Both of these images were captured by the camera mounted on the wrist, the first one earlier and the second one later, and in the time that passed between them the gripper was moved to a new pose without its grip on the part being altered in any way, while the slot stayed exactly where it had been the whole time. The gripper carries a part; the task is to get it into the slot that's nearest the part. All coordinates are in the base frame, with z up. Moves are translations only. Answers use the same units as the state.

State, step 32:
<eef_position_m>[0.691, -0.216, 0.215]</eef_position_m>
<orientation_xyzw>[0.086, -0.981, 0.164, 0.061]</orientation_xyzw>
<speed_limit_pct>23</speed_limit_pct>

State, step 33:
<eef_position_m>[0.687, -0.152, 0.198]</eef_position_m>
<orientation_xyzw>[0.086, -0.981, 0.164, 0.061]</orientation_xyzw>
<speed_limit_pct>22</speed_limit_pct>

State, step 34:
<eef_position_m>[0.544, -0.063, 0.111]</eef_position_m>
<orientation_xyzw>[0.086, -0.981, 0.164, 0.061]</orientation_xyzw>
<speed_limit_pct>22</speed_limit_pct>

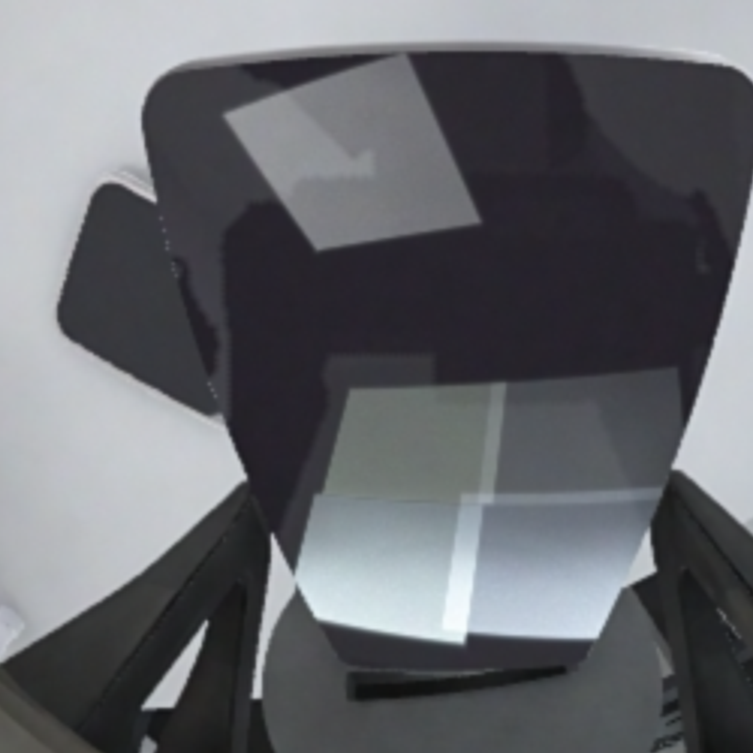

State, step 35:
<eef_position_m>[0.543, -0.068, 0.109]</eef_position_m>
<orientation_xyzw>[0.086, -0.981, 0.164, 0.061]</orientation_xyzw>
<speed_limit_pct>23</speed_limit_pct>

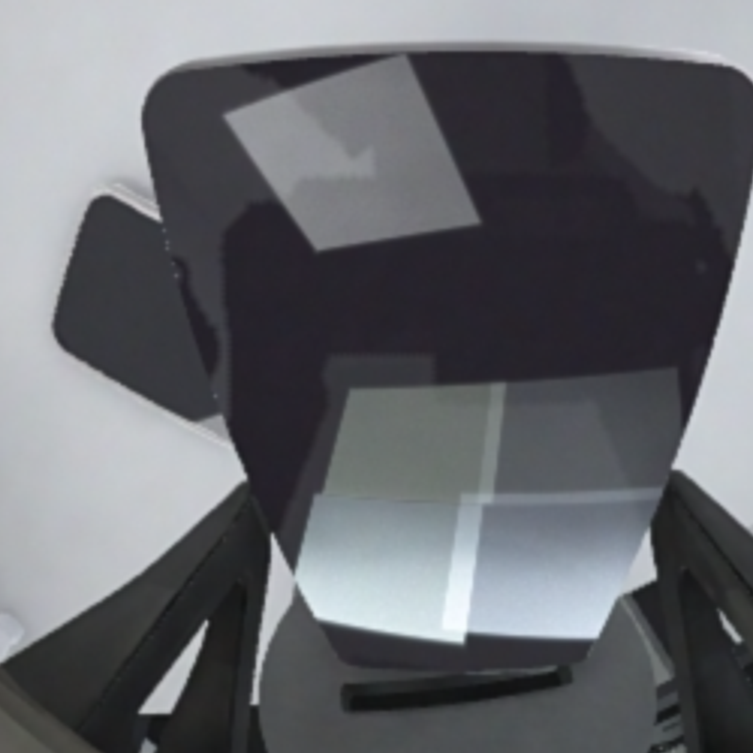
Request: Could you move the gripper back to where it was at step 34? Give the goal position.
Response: [0.544, -0.063, 0.111]
